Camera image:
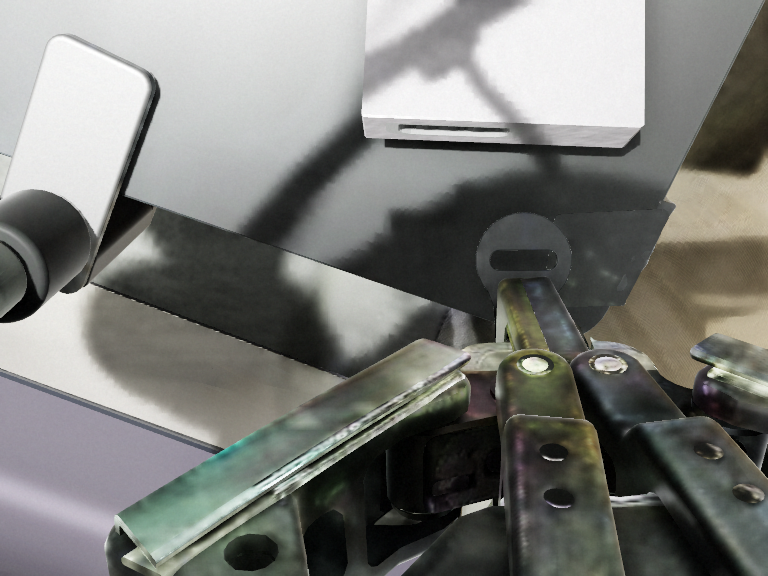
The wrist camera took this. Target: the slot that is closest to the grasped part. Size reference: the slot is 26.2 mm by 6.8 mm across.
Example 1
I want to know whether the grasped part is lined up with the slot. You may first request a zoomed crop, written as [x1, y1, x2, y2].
[308, 0, 768, 460]
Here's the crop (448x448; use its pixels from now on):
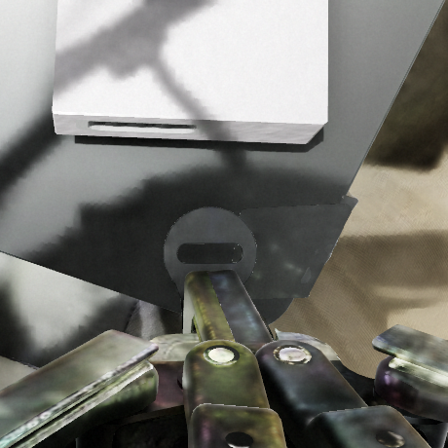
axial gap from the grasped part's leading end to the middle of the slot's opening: 20.8 mm
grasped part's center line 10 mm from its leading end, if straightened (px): (208, 249)
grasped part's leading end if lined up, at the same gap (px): (138, 211)
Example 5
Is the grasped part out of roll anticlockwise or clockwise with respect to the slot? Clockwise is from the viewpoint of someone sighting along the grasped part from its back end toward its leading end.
anticlockwise
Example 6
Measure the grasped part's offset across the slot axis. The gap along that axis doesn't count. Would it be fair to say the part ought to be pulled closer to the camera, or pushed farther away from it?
pushed
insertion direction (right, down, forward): [0.05, -0.99, 0.13]
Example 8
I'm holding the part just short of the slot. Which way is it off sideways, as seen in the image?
Right.
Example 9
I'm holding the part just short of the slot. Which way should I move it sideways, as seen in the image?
Left.
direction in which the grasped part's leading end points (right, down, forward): [0.00, -1.00, 0.00]
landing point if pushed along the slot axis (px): (211, 118)
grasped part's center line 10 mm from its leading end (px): (209, 250)
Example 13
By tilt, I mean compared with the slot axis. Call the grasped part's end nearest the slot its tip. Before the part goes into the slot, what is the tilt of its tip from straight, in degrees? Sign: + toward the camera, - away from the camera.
+8°
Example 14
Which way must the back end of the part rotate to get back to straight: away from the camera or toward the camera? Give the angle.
Toward the camera, 8°
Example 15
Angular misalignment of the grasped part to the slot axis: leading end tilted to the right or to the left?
left
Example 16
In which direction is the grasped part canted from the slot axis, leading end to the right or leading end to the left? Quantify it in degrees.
left, 2°
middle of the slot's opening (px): (141, 127)
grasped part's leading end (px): (209, 206)
